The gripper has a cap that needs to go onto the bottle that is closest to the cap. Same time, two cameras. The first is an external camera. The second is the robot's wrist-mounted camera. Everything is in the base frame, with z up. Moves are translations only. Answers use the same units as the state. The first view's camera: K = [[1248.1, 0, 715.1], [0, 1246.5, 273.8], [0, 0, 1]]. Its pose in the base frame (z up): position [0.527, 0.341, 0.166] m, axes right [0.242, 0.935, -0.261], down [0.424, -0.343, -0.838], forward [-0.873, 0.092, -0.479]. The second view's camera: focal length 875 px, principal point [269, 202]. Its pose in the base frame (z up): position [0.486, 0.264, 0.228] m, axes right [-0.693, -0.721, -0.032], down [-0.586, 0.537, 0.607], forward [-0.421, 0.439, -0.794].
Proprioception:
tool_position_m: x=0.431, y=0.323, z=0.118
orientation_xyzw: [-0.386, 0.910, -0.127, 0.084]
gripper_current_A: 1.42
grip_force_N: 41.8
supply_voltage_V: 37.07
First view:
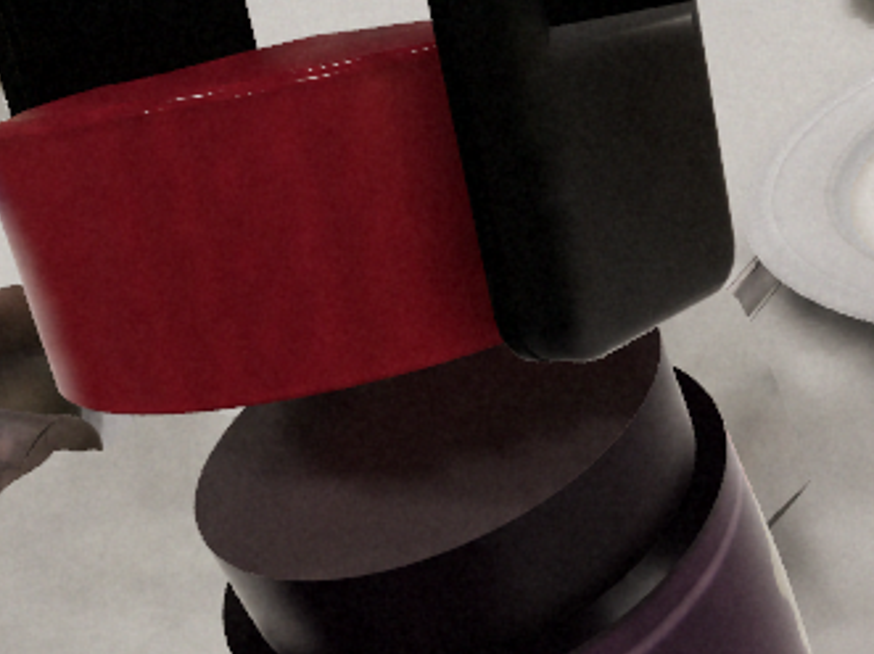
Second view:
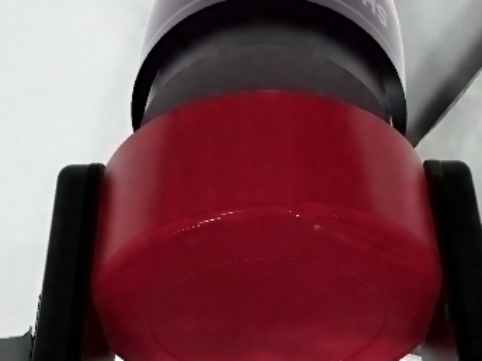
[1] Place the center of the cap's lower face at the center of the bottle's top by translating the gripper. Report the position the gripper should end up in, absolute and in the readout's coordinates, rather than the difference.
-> x=0.431, y=0.323, z=0.107
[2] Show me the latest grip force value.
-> 41.8 N
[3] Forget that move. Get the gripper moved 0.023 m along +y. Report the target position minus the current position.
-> x=0.000, y=0.023, z=0.000
